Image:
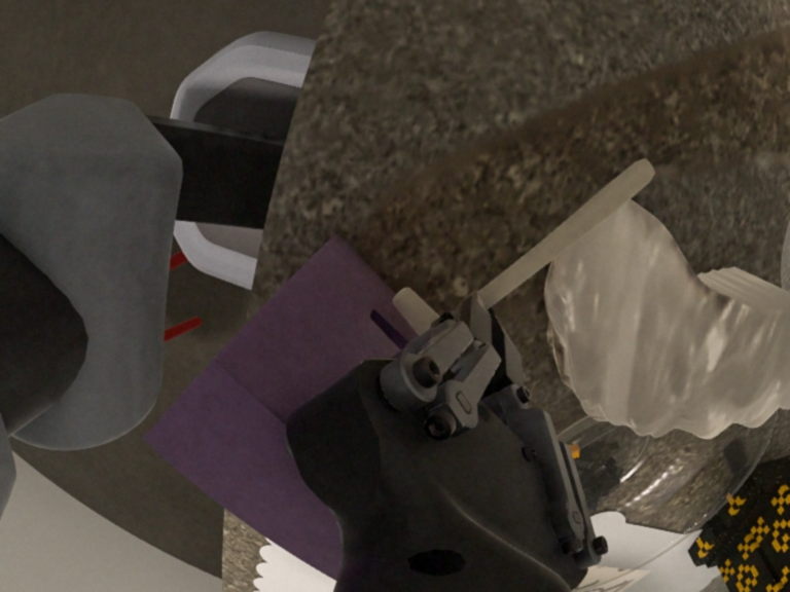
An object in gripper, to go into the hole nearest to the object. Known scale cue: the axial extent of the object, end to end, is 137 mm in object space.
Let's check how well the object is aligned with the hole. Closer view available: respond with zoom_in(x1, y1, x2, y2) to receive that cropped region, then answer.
zoom_in(250, 170, 660, 580)
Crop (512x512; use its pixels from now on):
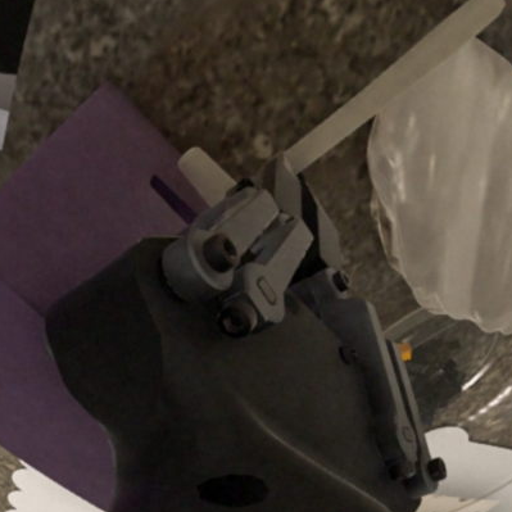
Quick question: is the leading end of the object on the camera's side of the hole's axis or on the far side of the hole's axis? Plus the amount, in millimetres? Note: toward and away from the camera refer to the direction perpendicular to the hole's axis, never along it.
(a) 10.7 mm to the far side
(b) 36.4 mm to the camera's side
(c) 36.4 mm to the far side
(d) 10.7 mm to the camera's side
a
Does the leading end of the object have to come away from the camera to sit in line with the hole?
no
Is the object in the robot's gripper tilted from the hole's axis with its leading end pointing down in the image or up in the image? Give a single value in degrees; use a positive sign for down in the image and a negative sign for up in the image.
-1
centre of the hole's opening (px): (202, 229)
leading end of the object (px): (220, 216)
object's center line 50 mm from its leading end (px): (325, 137)
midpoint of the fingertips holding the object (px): (284, 161)
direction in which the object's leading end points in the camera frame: [-0.74, 0.60, 0.29]
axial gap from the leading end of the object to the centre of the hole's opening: 4.9 mm
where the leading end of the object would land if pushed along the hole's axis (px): (210, 224)
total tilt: 1°
